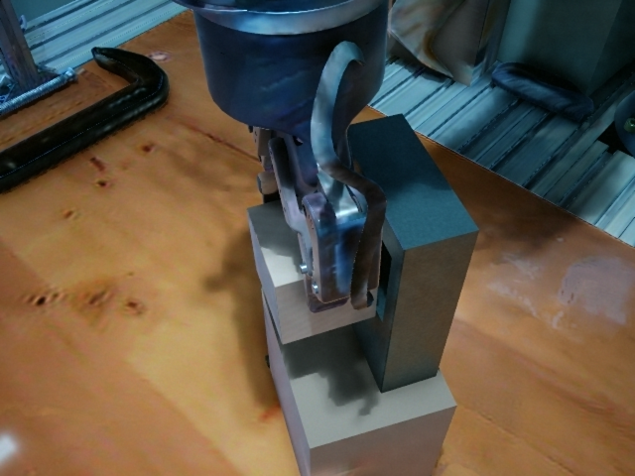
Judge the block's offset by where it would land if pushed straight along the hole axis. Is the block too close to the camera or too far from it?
Too far
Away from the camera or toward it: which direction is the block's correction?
Toward the camera.
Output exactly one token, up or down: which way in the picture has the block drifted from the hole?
up
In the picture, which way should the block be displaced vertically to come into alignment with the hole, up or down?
Down
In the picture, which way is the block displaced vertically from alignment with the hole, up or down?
Up
